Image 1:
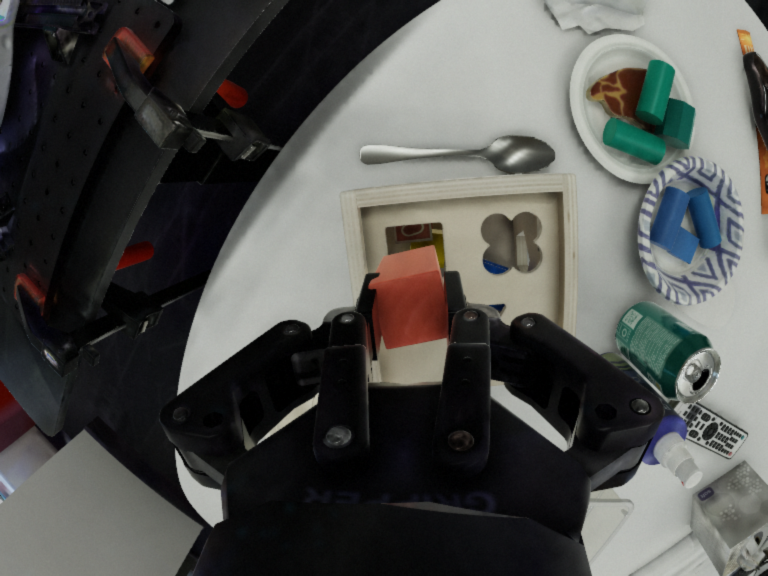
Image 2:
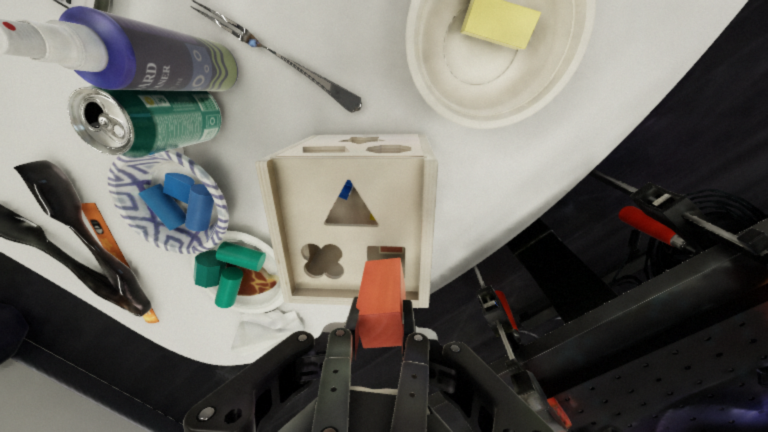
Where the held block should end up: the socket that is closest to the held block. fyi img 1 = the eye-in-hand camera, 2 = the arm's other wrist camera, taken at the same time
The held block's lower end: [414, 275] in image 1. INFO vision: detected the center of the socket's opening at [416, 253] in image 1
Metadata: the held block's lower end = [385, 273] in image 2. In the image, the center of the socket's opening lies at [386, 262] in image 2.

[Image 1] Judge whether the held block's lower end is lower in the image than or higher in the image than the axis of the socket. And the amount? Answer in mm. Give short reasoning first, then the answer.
Leading end at [414, 275], socket at [416, 253]
Gap along the axis ≈ 26.7 mm
Pushed straight in, it lands at [414, 265]
Its miss has a component of 12.2 px toward the bottom of the picture
Scale that way ≈ 1.61 px/mm
Offset = 12.2 / 1.61 = 7.6 mm
=> Lower, 7.6 mm

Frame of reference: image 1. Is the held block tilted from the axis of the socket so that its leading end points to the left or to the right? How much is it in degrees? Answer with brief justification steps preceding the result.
Leading end at [414, 275]
50 mm back along its center line: [411, 303]
If it were straight, that would be at [414, 303]
The difference has a component of 3.1 px to the left
At about 2.36 px/mm, that's 3.1 / 2.36 = 1.3 mm
Its back end leans asin(1.3 / 50) = 1° that way, so its leading end points to the right
=> Right, 1°

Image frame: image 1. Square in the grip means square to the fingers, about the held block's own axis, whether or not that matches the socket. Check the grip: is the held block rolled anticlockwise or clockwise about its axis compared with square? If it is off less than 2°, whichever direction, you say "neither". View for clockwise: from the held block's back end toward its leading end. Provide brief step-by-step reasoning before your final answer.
Across its leading end, its midline runs from [389, 281] to [440, 269]
Square in the fingers, that would run from [388, 276] to [441, 274]
So it's rolled about 11° anticlockwise
=> Anticlockwise

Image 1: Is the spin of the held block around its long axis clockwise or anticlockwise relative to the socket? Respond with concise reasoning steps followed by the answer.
Across its leading end, its midline runs from [389, 281] to [440, 269]
Matched to the socket, that would run from [388, 277] to [440, 273]
So it's rolled about 9° anticlockwise
=> Anticlockwise

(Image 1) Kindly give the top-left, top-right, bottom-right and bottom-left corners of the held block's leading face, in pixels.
[382, 256], [434, 243], [446, 294], [395, 305]

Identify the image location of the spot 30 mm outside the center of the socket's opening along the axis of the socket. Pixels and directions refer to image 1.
[416, 263]

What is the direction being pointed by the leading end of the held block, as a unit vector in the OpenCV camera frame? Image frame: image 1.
[0.10, -0.27, 0.96]

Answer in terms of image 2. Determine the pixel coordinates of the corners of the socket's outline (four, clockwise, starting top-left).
[366, 245], [405, 246], [404, 278], [368, 277]

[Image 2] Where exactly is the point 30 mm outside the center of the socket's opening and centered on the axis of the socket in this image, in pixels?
[383, 283]

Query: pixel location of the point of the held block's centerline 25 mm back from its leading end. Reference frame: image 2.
[384, 293]

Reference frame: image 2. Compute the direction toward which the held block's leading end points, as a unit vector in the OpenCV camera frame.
[0.05, -0.41, 0.91]

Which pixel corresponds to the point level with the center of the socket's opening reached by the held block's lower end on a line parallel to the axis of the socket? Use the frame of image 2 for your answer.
[387, 255]
